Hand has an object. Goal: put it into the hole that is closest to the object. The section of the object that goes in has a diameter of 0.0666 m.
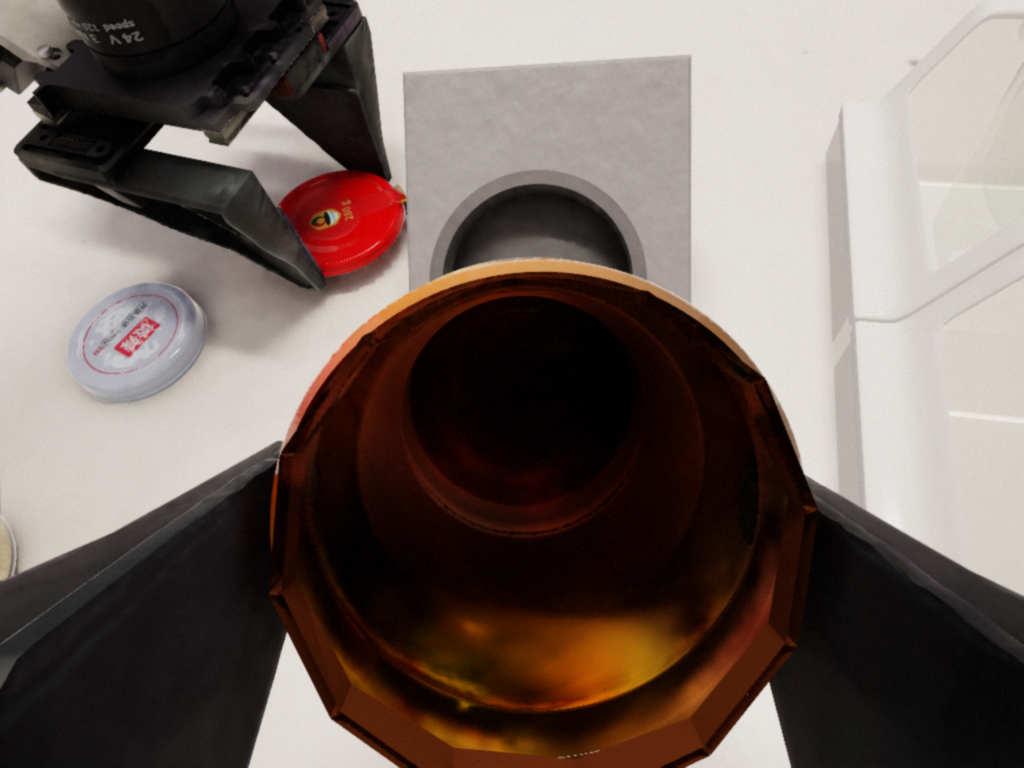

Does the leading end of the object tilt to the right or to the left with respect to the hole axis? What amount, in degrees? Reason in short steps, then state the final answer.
Leading end at (520, 395)
50 mm back along its center line: (524, 421)
If it were straight, that would be at (499, 414)
The difference has a component of 24.9 px to the right
At about 4.23 px/mm, that's 24.9 / 4.23 = 5.9 mm
Its back end leans asin(5.9 / 50) = 7° that way, so its leading end points to the left
Answer: left, 7 degrees
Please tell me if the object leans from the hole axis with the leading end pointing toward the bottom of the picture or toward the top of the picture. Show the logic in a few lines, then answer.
Leading end at (520, 395)
50 mm back along its center line: (524, 421)
If it were straight, that would be at (499, 414)
The difference has a component of 6.7 px toward the bottom of the picture
At about 4.23 px/mm, that's 6.7 / 4.23 = 1.6 mm
Its back end leans asin(1.6 / 50) = 2° that way, so its leading end points toward the top of the picture
Answer: up
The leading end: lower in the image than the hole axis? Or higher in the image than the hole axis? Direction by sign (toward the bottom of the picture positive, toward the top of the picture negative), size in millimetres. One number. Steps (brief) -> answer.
Leading end at (520, 395), hole at (536, 281)
Gap along the axis ≈ 43.0 mm
Pushed straight in, it lands at (532, 384)
Its miss has a component of 103.5 px toward the bottom of the picture
Scale that way ≈ 2.75 px/mm
Offset = 103.5 / 2.75 = 37.6 mm
Answer: 37.6
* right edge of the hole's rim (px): (632, 280)
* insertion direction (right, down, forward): [0.11, -0.08, 0.99]
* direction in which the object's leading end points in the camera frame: [-0.01, -0.11, 0.99]
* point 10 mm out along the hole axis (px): (534, 279)
